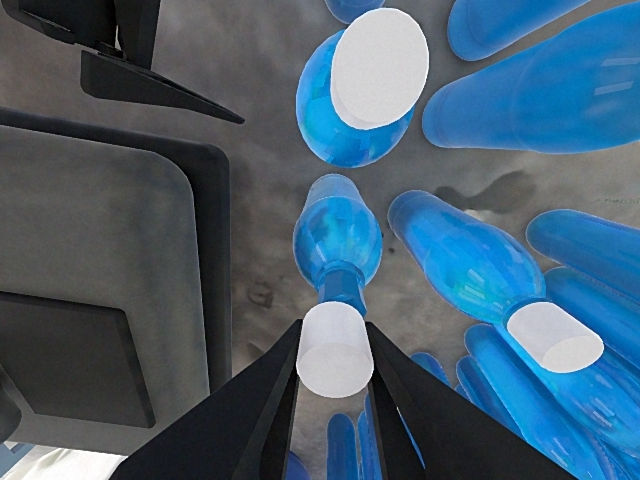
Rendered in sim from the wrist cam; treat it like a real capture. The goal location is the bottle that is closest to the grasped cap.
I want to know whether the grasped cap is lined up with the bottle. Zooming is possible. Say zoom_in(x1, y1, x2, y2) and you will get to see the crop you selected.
zoom_in(260, 260, 400, 400)
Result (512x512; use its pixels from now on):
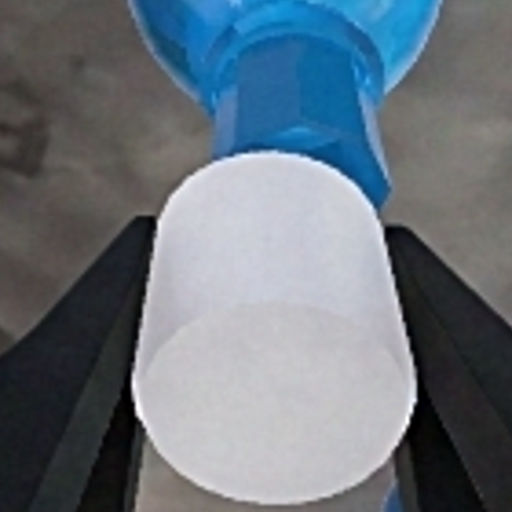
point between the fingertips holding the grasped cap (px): (268, 257)

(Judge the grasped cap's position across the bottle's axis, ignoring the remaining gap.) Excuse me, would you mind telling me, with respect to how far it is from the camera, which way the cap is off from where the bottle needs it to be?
Too far from the camera
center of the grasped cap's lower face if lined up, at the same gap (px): (303, 232)

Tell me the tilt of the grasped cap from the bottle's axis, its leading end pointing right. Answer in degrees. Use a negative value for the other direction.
0
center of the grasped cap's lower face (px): (268, 249)

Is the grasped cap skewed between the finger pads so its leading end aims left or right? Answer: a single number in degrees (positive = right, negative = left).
0
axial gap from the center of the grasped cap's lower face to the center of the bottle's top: 7.7 mm
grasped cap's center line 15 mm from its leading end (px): (271, 339)
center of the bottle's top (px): (300, 190)
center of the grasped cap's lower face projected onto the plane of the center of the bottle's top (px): (267, 207)

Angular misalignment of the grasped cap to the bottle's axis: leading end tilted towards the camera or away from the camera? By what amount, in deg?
6° away

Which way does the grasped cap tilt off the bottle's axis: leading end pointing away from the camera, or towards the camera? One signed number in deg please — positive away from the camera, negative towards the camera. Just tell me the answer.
6
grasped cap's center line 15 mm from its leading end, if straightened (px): (270, 349)
